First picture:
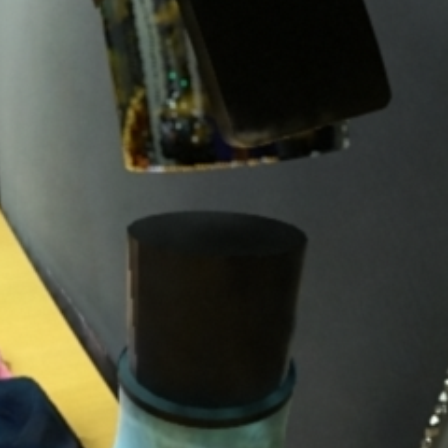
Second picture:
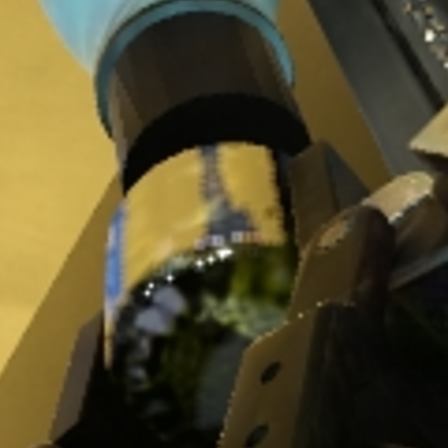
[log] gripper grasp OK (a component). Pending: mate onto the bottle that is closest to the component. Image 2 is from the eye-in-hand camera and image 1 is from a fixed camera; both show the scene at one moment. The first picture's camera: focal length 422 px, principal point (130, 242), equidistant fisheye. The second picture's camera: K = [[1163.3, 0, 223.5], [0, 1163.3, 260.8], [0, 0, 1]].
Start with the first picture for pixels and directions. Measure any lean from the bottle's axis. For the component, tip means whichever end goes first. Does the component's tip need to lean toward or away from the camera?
It needs to lean toward the camera.

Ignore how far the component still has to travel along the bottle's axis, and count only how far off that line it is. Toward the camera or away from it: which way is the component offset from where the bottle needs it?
Toward

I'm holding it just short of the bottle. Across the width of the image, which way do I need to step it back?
To the left.

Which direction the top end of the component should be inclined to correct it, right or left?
It should be inclined to the right.

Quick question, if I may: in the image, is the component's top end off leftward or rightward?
It is off 8° leftward.
